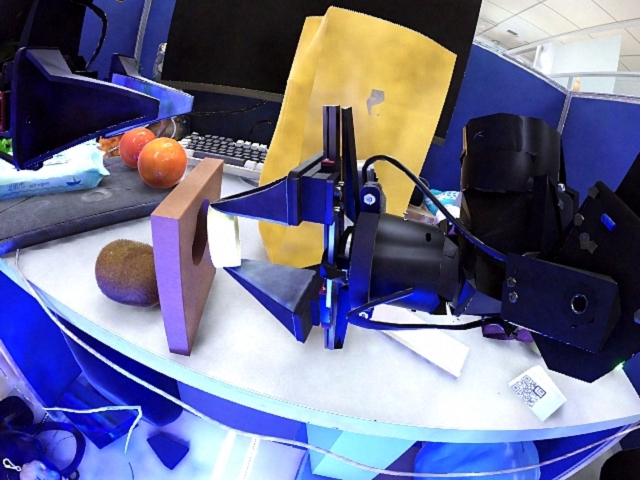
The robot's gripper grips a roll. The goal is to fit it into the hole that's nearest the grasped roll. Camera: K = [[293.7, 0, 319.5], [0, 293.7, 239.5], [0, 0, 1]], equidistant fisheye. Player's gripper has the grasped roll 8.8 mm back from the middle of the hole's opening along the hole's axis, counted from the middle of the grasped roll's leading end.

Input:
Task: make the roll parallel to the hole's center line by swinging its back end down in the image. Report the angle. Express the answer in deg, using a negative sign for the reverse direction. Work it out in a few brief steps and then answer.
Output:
Leading end at (213, 235)
10 mm back along its center line: (226, 234)
If it were straight, that would be at (226, 237)
The difference has a component of 3.5 px up in the image
At about 1.41 px/mm, that's 3.5 / 1.41 = 2.5 mm
Its back end leans asin(2.5 / 10) = 14° that way, so its leading end points down in the image
So: 14

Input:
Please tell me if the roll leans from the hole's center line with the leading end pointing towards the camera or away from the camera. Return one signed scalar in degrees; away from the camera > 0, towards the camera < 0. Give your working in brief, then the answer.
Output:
If it were straight, the roll would be seen about 80° from end-on
It's seen about 81° from end-on
Its back end leans 81 - 80 = 1° away from the camera, so its leading end points towards the camera
So: -1

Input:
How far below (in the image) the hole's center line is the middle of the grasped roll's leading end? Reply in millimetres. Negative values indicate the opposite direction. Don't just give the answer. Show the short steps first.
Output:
Leading end at (213, 235), hole at (201, 232)
Gap along the axis ≈ 8.8 mm
Pushed straight in, it lands at (201, 233)
Its miss has a component of 0.9 px down in the image
Scale that way ≈ 1.4 px/mm
Offset = 0.9 / 1.4 = 0.6 mm
So: 0.6

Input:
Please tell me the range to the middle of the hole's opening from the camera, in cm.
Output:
21.5 cm

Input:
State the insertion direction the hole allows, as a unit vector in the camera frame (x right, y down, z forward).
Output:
[-0.97, -0.16, -0.18]

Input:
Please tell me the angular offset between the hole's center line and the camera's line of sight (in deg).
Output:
77

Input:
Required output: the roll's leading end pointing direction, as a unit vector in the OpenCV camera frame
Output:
[-0.98, 0.09, -0.20]
